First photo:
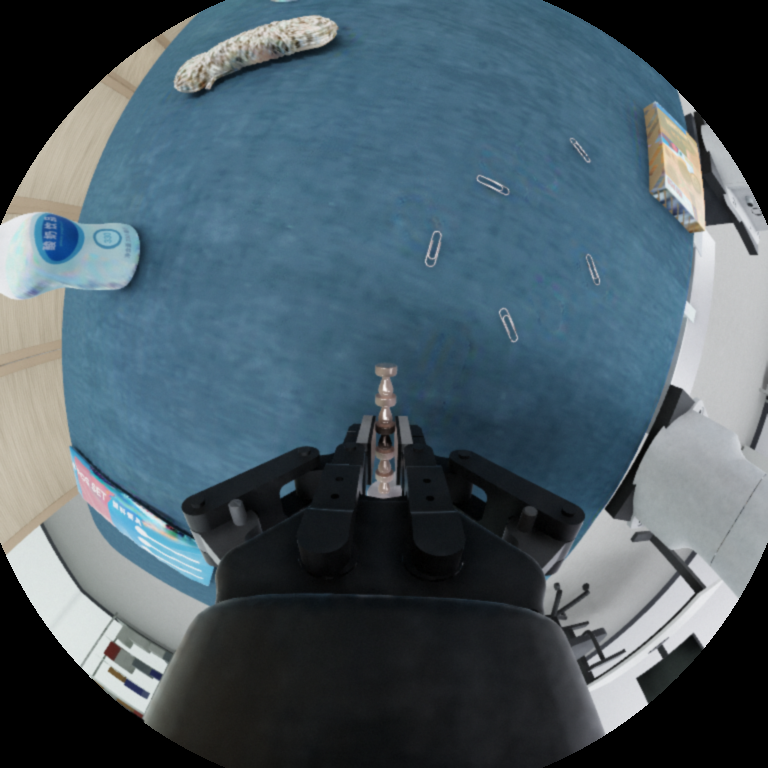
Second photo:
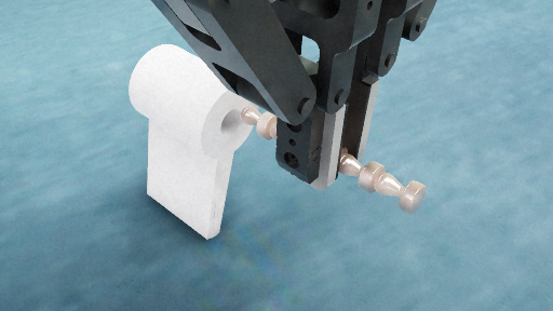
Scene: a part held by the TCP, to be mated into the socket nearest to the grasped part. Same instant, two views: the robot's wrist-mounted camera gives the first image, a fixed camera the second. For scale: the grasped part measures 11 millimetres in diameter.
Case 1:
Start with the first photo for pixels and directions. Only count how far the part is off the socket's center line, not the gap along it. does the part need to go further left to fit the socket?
no
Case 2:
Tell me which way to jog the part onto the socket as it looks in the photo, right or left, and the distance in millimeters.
Right, 7 millimeters
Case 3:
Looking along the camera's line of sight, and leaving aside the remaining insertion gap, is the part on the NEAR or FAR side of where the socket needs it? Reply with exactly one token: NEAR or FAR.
NEAR
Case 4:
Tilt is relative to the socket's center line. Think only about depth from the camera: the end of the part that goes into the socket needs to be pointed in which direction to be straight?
Toward the camera
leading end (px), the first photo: (384, 491)
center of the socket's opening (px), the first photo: (394, 492)
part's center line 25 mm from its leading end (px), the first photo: (384, 458)
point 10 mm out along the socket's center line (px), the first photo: (395, 478)
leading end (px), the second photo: (244, 113)
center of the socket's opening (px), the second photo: (231, 122)
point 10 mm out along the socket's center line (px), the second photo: (249, 132)
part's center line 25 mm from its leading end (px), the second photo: (291, 136)
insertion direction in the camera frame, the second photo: [-0.76, -0.45, 0.47]
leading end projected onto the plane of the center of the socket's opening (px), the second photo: (242, 111)
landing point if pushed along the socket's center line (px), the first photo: (384, 493)
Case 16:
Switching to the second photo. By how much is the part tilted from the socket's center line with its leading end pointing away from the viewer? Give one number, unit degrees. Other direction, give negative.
3
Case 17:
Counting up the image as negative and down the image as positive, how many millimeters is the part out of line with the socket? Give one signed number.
-6 mm
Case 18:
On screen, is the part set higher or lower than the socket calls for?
higher
